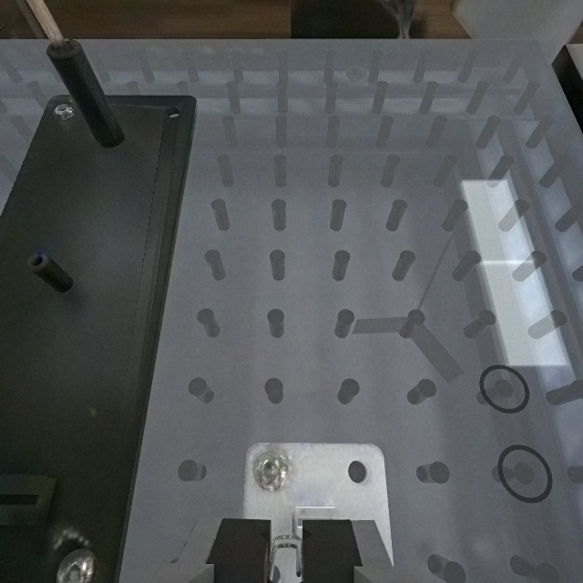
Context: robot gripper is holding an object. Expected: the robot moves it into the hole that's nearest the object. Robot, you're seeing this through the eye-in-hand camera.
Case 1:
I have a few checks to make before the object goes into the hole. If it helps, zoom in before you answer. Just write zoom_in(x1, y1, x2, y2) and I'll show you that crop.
zoom_in(210, 433, 360, 583)
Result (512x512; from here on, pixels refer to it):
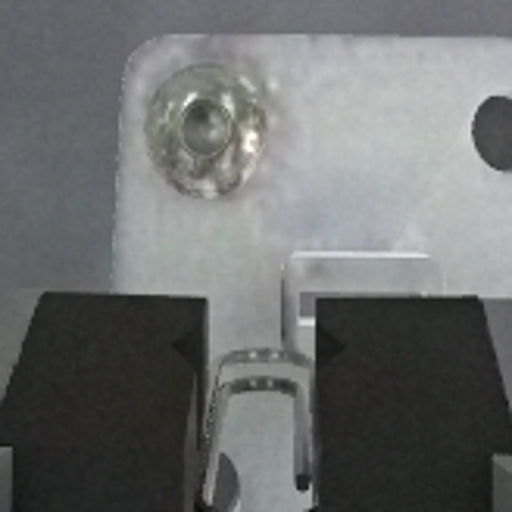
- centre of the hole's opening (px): (363, 309)
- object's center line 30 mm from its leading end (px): (252, 497)
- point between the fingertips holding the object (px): (261, 403)
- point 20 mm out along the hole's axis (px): (380, 337)
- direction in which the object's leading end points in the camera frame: [0.01, 0.35, 0.94]
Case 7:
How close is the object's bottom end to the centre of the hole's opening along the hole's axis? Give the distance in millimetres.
Hard to tell when looking along the axis: roughly 0 to 10 mm. A side view would settle it.
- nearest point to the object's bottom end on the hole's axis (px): (366, 314)
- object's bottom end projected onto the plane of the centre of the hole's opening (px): (266, 347)
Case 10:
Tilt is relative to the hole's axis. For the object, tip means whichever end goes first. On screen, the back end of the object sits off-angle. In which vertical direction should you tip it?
Up
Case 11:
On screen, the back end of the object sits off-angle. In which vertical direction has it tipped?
Down
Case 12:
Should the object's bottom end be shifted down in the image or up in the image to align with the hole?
up
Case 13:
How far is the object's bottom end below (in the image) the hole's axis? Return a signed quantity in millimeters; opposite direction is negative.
2.5
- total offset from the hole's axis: 7.7 mm
